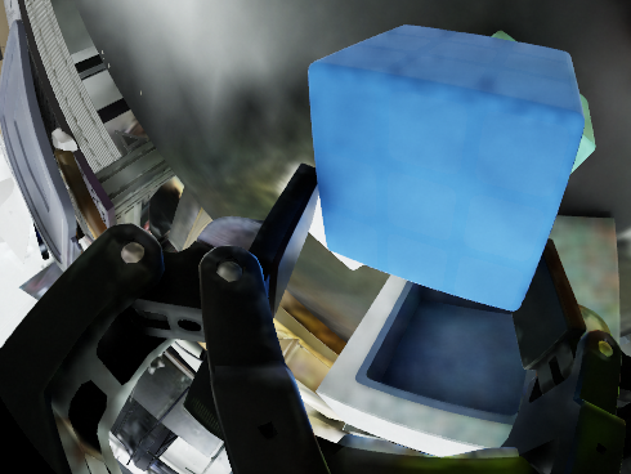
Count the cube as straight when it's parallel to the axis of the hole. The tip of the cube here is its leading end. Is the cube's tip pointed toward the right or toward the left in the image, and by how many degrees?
Toward the left, 12°
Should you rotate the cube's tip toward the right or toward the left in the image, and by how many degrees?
Toward the right, 12°
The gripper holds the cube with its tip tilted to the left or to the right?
The tip is tilted to the left.
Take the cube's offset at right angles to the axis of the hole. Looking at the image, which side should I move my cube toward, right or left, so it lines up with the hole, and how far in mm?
Left, 2 mm
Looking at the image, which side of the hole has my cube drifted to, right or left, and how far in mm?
Right, 2 mm
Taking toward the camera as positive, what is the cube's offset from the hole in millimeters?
-7 mm
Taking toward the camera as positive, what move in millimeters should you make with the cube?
7 mm
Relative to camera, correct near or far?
Near
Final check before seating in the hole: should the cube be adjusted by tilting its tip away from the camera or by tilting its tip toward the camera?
It should be adjusted by tilting its tip 5° toward the camera.
